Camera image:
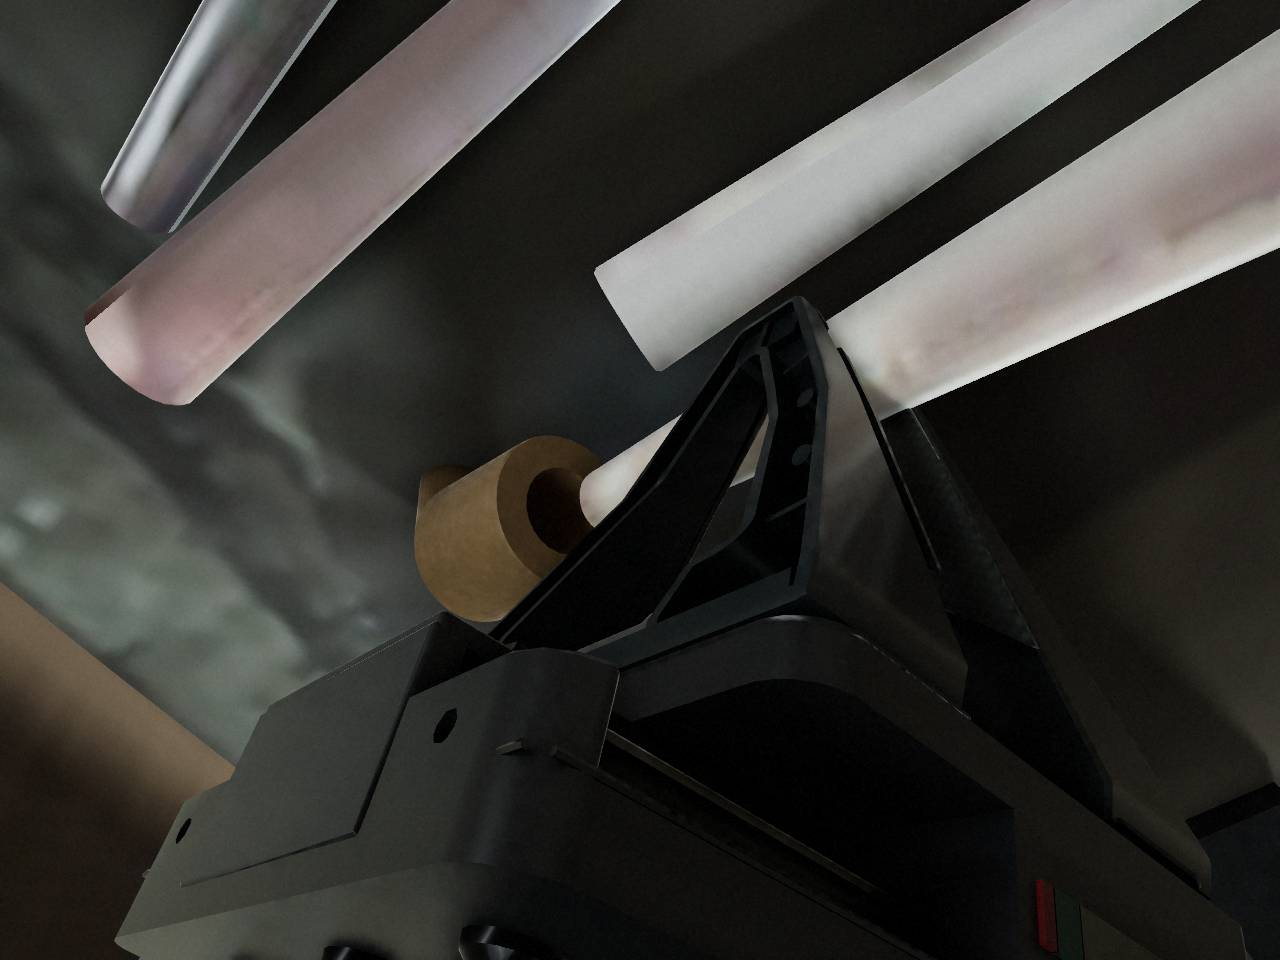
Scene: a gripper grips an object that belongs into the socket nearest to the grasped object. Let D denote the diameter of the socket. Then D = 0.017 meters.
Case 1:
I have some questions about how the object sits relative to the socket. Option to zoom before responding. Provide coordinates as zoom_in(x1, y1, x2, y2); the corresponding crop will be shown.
zoom_in(480, 370, 730, 620)
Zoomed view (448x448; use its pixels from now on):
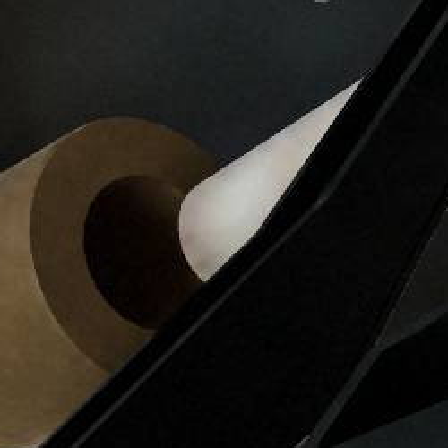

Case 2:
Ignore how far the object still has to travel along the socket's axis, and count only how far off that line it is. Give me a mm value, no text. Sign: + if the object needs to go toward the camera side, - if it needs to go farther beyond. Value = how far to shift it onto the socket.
7.5

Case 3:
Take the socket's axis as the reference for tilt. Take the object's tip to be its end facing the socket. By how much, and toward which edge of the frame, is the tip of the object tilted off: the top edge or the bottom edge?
3° toward the bottom edge

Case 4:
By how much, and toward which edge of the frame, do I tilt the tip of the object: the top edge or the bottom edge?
3° toward the top edge

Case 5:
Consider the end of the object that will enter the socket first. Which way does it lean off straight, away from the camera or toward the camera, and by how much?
Toward the camera, 3°

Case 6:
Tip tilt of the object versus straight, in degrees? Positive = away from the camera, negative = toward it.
-3°

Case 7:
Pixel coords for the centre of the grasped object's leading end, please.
(223, 241)

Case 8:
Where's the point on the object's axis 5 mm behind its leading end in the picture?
(253, 225)

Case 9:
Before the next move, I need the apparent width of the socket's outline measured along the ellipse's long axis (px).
163

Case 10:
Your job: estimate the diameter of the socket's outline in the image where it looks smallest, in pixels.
127

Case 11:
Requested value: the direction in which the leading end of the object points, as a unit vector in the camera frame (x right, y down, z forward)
[-0.64, 0.35, 0.69]

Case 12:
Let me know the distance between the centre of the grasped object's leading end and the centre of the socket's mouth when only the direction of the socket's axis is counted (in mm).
2.5

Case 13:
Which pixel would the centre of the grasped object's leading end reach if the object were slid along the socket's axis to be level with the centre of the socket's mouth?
(209, 247)

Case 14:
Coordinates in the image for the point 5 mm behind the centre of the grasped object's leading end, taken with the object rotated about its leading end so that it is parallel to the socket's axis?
(252, 228)

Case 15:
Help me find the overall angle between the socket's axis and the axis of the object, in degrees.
4
